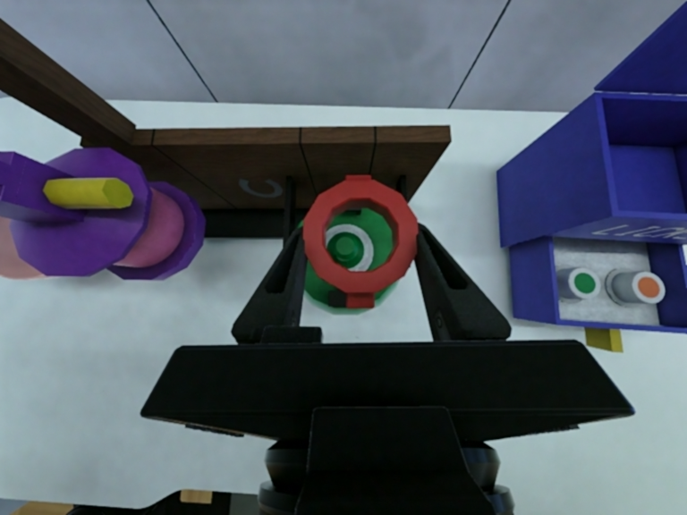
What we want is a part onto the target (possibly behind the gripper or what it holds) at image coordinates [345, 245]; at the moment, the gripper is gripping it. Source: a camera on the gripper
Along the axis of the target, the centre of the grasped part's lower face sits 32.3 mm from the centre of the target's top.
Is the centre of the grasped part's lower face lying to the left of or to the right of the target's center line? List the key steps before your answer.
Leading end at (358, 239), target at (345, 245)
Gap along the axis ≈ 32.3 mm
Pushed straight on, it lands at (356, 250)
Its miss has a component of 11.2 px to the right
Scale that way ≈ 1.32 px/mm
Offset = 11.2 / 1.32 = 8.5 mm
Final answer: Right
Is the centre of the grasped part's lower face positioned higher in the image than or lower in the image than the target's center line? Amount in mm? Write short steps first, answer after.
Leading end at (358, 239), target at (345, 245)
Gap along the axis ≈ 32.3 mm
Pushed straight on, it lands at (356, 250)
Its miss has a component of 4.6 px toward the bottom of the picture
Scale that way ≈ 1.29 px/mm
Offset = 4.6 / 1.29 = 3.6 mm
Final answer: 3.6 mm lower
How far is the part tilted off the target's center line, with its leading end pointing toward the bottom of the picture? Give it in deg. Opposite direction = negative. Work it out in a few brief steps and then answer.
Leading end at (358, 239)
10 mm back along its center line: (360, 235)
If it were straight, that would be at (360, 235)
The difference has a component of 0.3 px toward the bottom of the picture
At about 1.74 px/mm, that's 0.3 / 1.74 = 0.2 mm
Its top leans asin(0.2 / 10) = 1° that way, so its leading end points toward the top of the picture
Final answer: -1
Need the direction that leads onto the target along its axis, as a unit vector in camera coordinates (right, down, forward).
[0.02, 0.16, 0.99]
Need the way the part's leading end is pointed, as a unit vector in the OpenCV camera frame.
[0.02, 0.14, 0.99]
